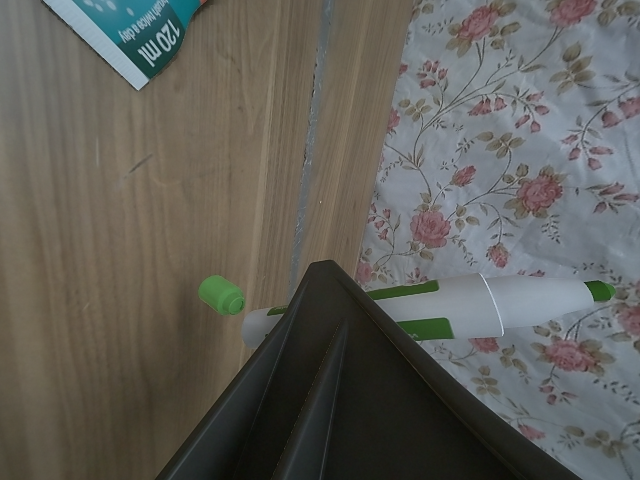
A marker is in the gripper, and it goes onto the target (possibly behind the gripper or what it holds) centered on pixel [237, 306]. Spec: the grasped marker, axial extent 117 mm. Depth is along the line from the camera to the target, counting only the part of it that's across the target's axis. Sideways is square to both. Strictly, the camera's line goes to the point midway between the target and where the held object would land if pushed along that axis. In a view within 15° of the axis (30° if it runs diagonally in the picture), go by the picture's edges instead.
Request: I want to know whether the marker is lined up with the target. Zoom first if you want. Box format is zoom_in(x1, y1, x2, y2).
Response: zoom_in(170, 270, 290, 390)
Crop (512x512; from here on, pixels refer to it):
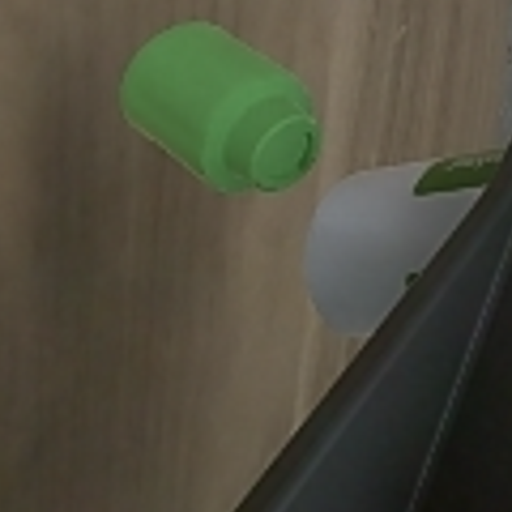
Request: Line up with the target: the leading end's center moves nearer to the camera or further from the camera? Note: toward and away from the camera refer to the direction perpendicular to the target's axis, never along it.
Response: further
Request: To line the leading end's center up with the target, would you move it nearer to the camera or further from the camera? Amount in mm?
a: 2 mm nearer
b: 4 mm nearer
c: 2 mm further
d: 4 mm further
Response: d
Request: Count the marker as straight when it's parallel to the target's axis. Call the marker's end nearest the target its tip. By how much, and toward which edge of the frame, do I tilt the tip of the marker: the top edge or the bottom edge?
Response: 27° toward the top edge
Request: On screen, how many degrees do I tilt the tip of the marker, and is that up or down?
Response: 27°, up
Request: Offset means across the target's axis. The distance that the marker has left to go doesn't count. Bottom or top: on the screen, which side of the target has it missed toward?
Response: bottom
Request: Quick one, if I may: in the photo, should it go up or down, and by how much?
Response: Up, 4 mm
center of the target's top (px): [289, 155]
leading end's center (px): [362, 252]
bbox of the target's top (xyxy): [251, 116, 325, 194]
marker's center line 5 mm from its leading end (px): [395, 248]
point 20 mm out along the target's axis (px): [388, 225]
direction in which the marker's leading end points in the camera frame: [-0.86, 0.26, 0.44]
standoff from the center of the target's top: 23 mm
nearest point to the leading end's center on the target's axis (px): [402, 235]
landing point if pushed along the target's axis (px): [249, 166]
